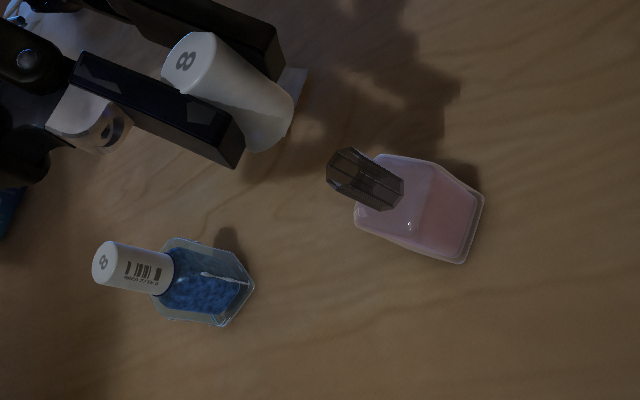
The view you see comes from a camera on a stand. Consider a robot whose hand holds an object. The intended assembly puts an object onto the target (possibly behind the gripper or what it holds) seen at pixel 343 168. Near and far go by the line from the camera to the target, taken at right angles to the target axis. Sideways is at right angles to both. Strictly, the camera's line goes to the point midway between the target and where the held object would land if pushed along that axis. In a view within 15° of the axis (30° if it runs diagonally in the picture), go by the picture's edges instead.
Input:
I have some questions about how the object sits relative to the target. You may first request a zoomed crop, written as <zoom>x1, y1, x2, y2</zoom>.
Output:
<zoom>70, 0, 360, 290</zoom>
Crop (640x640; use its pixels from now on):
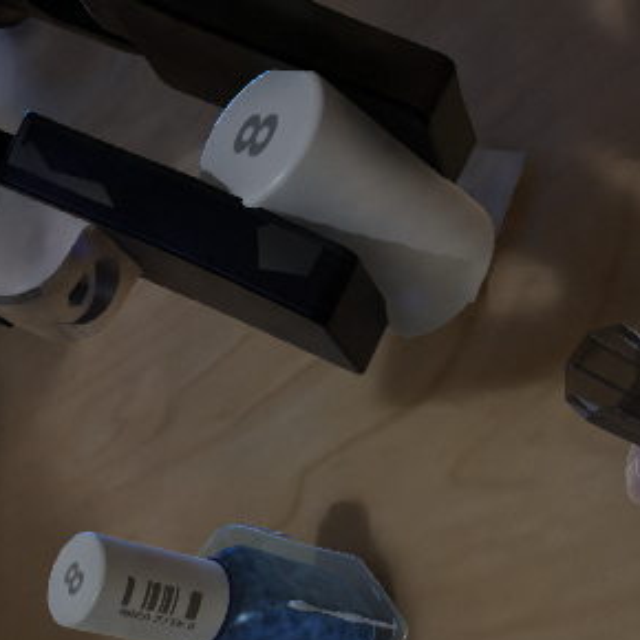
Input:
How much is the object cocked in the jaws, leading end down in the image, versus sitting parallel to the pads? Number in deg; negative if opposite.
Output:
0
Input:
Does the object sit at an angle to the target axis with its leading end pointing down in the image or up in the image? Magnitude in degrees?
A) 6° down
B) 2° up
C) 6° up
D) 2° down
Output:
A
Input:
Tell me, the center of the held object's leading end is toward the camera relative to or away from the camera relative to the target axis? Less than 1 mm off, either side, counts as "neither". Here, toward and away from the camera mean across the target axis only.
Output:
Away
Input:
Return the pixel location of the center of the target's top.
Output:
(603, 372)
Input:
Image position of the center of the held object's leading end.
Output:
(433, 267)
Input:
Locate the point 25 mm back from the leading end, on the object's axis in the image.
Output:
(273, 148)
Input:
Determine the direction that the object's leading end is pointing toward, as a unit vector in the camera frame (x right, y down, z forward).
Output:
[0.57, 0.38, 0.73]
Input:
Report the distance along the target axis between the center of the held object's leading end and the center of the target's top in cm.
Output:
2.96 cm
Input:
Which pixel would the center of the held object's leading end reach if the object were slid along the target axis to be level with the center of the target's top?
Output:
(586, 351)
